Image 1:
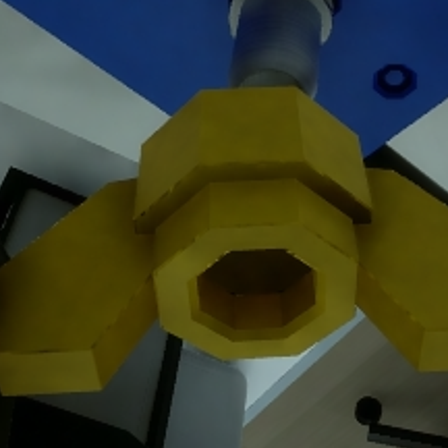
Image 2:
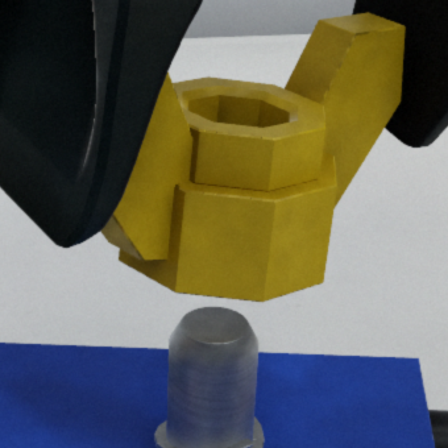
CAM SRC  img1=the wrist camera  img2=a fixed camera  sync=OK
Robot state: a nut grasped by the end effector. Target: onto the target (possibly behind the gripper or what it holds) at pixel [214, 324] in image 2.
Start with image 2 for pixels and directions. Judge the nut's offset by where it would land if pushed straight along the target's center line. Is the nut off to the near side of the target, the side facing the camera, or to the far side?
near
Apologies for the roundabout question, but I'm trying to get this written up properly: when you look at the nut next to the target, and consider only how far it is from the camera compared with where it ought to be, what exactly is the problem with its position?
It's too close to the camera
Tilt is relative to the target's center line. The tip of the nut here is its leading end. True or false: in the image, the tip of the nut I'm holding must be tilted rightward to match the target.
True
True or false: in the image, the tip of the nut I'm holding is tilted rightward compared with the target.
False
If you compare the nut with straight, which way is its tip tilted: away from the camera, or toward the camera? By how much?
Toward the camera, 7 degrees
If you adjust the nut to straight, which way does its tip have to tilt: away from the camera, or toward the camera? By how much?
Away from the camera, 7 degrees
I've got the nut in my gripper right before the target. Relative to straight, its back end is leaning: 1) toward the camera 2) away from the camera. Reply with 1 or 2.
2
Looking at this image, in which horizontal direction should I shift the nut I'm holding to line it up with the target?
To the left.
